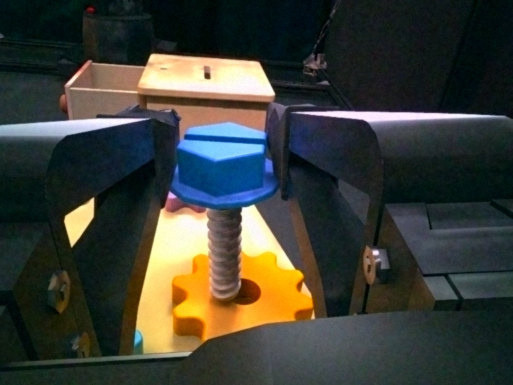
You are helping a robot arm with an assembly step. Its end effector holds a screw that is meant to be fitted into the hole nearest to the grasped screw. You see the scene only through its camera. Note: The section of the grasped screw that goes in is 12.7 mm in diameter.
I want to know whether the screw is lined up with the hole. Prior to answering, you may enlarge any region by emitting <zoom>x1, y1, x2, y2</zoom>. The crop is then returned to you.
<zoom>140, 170, 300, 330</zoom>
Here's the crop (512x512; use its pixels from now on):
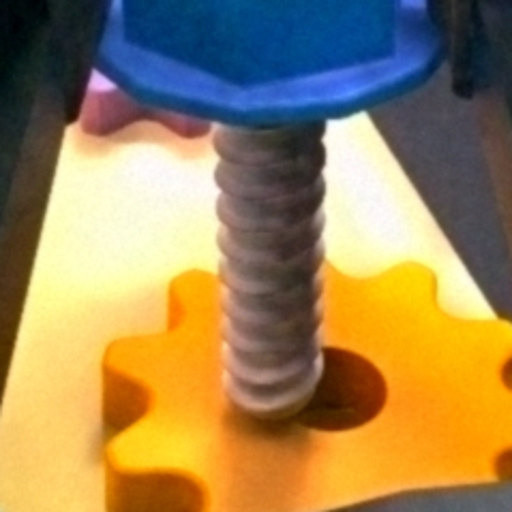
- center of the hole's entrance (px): [328, 387]
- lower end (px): [272, 384]
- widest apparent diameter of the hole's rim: 115 px
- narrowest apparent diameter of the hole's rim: 82 px
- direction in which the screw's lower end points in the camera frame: [-0.03, 0.86, 0.51]
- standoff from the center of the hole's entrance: 3.2 mm
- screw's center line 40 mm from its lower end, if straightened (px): [297, 84]

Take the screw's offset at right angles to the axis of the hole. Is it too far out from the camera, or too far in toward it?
Too far in toward the camera, 3.7 mm.

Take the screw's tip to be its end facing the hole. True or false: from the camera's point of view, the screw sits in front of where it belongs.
True

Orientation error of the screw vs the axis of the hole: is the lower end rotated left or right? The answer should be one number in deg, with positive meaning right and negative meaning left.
4

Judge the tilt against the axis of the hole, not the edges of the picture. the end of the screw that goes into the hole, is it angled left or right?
right

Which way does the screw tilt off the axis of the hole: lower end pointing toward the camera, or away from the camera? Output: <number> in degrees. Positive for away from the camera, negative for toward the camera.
0

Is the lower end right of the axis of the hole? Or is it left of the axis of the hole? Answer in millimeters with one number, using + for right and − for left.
-6.5

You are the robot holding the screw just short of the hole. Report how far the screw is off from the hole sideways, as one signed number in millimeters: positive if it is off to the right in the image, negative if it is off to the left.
-6.5 mm
